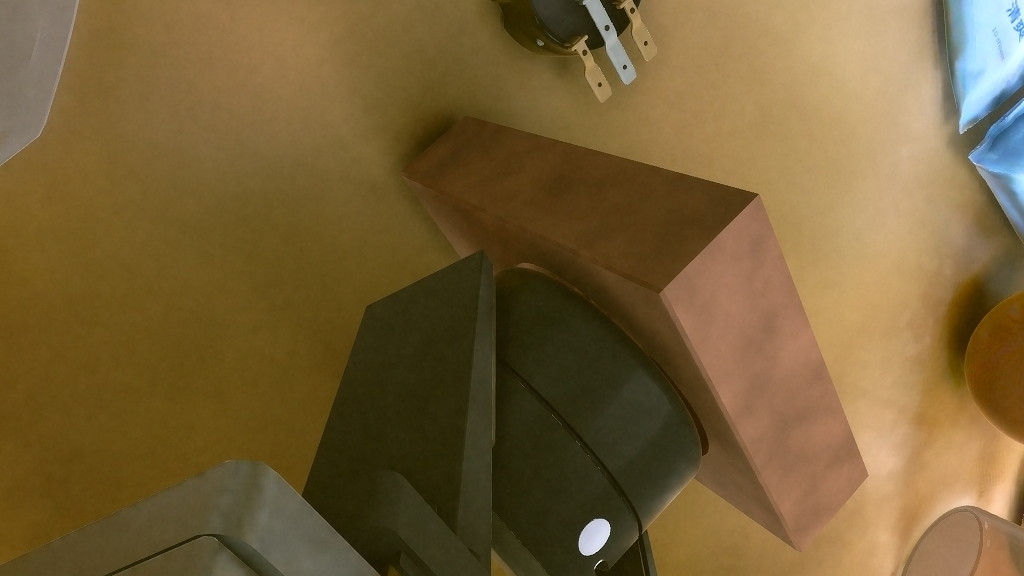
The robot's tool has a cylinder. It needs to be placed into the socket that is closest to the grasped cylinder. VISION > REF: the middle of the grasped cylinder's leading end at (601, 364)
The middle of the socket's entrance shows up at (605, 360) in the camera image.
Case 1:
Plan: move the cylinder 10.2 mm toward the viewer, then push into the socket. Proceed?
No. That move goes the wrong way. Swing the cylinder's tail end 3° away from the viewer, pivoting on its leading end. Shift the cylinder 10.2 mm away from the viewer. Then guide it straight in.
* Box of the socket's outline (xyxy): [514, 263, 708, 455]
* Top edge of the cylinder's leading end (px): (509, 271)
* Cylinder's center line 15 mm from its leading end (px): (549, 415)
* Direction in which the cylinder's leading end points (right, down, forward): [0.71, -0.65, 0.26]
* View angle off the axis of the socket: 77°
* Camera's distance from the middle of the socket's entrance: 17.1 cm
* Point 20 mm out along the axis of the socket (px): (540, 426)
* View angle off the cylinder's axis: 74°
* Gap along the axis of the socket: 3.6 mm
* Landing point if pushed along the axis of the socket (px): (613, 351)
